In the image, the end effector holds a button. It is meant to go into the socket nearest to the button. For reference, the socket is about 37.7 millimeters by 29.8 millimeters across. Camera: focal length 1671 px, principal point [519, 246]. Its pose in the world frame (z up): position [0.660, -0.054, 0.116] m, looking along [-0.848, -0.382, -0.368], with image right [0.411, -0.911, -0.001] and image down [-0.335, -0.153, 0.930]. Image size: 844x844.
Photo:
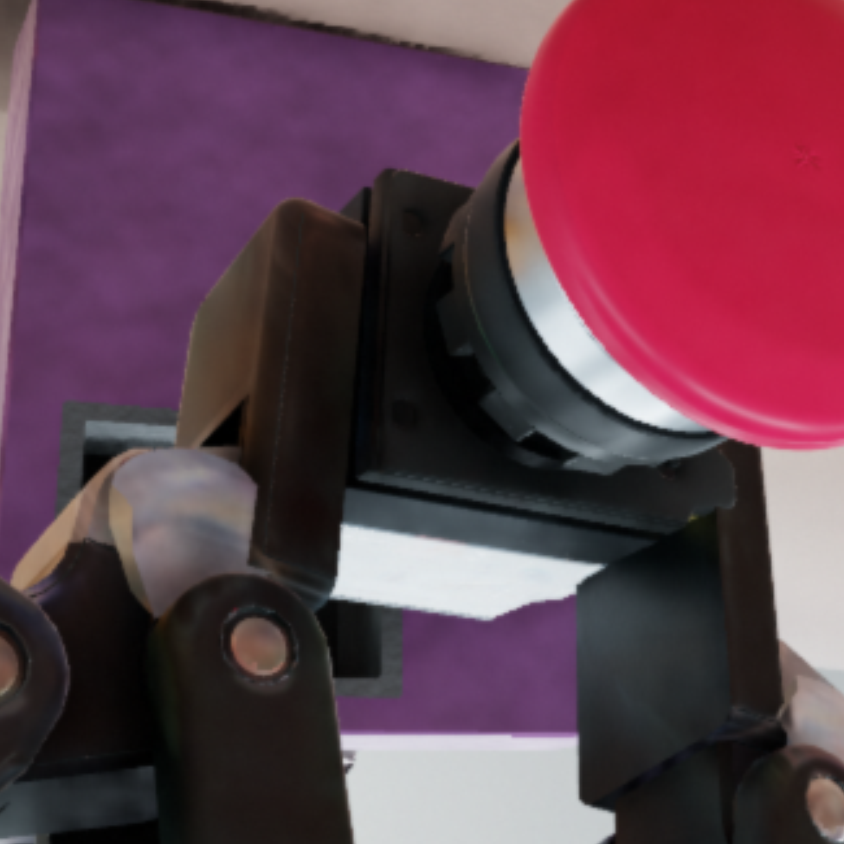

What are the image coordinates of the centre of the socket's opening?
[234, 550]
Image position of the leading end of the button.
[355, 472]
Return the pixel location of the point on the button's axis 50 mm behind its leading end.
[592, 308]
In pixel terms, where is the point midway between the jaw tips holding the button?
[482, 352]
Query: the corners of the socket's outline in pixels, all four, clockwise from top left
[85, 419], [380, 443], [380, 678], [69, 672]
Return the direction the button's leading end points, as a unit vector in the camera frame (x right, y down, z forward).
[-0.48, 0.38, 0.79]
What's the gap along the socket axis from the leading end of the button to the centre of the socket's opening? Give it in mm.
30.6 mm
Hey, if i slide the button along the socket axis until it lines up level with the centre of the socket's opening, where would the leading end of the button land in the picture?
[274, 526]
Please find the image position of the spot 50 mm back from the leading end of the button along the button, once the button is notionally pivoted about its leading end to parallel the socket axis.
[553, 338]
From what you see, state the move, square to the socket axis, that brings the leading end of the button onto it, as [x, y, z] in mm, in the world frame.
[0.0, 4.8, 3.4]
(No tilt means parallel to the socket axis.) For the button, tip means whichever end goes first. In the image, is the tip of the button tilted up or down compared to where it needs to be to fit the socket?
down
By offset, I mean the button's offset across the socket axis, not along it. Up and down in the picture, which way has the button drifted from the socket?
Up
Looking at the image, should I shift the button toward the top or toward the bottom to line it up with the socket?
Shift it toward the bottom of the image.
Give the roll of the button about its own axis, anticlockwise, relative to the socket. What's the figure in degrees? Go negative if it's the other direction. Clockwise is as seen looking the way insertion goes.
-5
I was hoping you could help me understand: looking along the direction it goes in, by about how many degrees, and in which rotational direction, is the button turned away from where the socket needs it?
5° clockwise
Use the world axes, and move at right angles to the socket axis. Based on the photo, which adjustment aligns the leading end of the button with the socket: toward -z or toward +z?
+z
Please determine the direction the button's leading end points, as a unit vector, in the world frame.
[-0.99, 0.08, 0.07]
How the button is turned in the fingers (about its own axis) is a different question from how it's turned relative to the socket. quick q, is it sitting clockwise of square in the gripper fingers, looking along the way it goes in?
no
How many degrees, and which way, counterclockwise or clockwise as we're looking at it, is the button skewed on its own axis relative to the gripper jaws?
8 degrees counterclockwise
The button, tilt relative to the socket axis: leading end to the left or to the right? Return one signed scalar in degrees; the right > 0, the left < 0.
-4
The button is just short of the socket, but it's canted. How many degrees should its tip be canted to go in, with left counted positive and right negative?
-4°
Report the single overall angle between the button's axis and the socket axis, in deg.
6°
